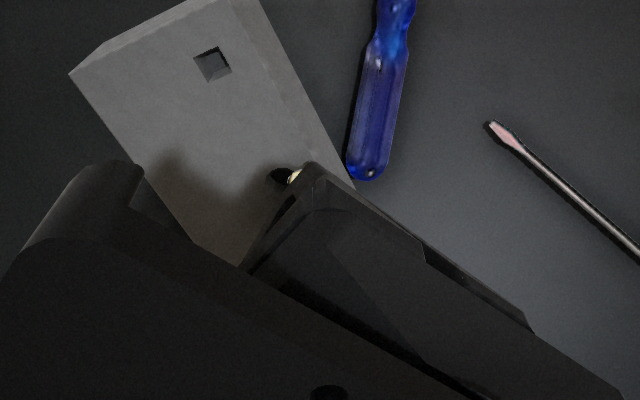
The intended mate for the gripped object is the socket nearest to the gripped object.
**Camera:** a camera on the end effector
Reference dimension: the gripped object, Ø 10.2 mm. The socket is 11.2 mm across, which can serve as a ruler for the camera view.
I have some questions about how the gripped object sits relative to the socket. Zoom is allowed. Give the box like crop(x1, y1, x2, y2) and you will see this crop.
crop(240, 130, 360, 250)
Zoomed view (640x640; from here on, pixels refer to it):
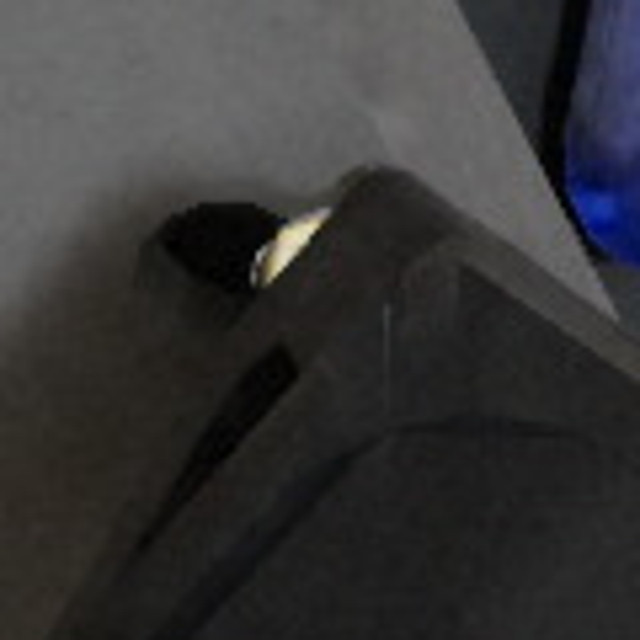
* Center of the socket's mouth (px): [232, 286]
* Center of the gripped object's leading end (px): [343, 270]
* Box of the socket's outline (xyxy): [133, 202, 330, 367]
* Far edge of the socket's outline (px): [219, 367]
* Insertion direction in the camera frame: [0.06, -0.57, 0.82]

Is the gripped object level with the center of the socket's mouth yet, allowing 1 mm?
Yes
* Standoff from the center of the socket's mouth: 0.6 mm
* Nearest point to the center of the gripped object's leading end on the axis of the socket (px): [230, 292]

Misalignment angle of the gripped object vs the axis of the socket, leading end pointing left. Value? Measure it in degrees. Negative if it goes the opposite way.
+4

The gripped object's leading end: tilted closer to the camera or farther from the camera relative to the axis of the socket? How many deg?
Closer, 2°

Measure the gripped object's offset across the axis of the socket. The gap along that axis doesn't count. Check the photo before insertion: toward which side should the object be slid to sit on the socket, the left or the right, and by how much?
The left, 5.9 mm

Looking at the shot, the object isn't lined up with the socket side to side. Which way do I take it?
Left

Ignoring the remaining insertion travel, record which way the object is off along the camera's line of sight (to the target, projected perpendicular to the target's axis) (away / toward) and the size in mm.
Toward, 2.7 mm

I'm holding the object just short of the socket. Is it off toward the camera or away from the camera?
It's off toward the camera.
